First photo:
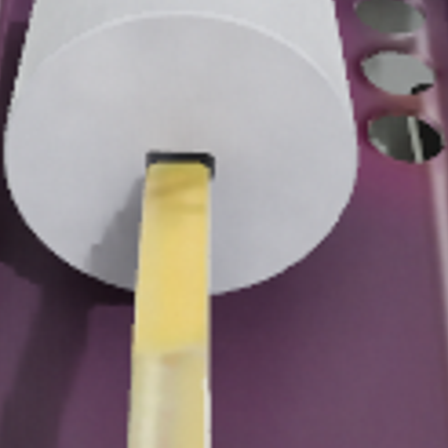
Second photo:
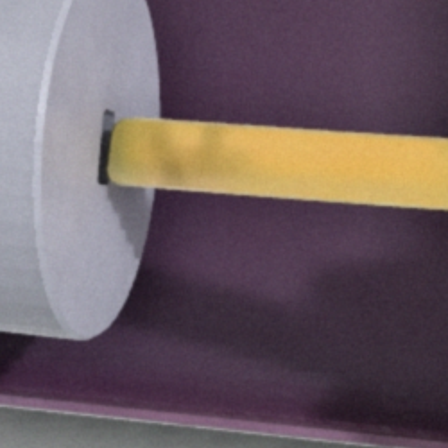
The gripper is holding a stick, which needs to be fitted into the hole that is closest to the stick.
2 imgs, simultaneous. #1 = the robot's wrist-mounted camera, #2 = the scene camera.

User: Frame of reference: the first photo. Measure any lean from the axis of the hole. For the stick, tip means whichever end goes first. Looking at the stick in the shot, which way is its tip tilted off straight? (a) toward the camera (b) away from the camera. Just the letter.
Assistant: b

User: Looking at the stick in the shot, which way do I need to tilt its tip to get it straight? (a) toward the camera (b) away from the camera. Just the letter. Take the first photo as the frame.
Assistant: a

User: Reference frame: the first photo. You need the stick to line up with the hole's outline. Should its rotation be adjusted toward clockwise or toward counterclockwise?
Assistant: It should be adjusted toward clockwise.

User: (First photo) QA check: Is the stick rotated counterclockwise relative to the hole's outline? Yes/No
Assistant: Yes

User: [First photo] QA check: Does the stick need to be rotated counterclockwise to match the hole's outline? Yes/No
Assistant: No
